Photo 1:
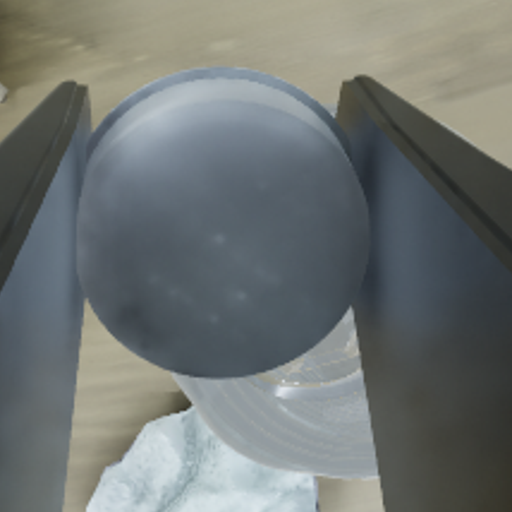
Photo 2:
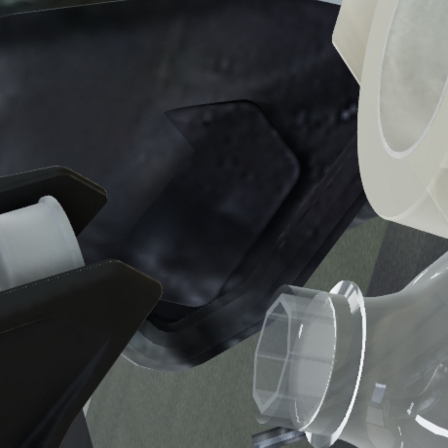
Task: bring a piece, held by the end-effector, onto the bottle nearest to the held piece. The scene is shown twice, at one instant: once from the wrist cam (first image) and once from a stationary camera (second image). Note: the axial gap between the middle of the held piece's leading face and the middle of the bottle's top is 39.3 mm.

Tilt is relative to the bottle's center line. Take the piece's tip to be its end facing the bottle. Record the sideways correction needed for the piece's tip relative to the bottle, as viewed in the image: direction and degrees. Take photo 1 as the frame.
Right, 14°

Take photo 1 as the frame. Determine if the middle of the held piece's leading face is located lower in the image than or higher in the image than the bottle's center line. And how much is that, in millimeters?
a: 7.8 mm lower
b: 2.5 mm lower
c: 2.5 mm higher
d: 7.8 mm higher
d

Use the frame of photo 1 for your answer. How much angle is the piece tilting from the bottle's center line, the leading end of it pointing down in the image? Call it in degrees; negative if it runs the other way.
-20

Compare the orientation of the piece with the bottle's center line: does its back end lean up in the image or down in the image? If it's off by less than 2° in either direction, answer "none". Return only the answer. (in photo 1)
Down

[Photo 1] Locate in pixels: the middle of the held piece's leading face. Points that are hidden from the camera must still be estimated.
(217, 210)

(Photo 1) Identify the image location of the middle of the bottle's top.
(299, 290)

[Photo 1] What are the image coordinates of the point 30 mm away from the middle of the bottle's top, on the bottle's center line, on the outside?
(253, 289)

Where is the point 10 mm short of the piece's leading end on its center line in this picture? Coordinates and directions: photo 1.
(222, 240)

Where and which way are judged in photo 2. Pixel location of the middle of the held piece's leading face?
(70, 275)

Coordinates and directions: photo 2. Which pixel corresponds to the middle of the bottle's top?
(271, 353)

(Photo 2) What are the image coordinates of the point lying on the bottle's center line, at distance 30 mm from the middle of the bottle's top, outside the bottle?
(110, 325)

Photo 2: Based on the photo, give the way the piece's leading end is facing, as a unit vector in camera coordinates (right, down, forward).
[0.91, -0.24, 0.35]

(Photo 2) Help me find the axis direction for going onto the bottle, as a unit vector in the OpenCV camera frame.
[0.93, 0.20, 0.32]

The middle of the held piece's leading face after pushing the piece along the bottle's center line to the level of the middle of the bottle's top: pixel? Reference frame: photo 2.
(283, 313)

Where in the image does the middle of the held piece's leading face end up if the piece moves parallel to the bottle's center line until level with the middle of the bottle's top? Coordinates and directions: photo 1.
(286, 230)

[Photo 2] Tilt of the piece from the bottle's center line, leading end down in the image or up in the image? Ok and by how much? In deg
Up, 25°

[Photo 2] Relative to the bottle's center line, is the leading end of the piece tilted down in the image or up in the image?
Up
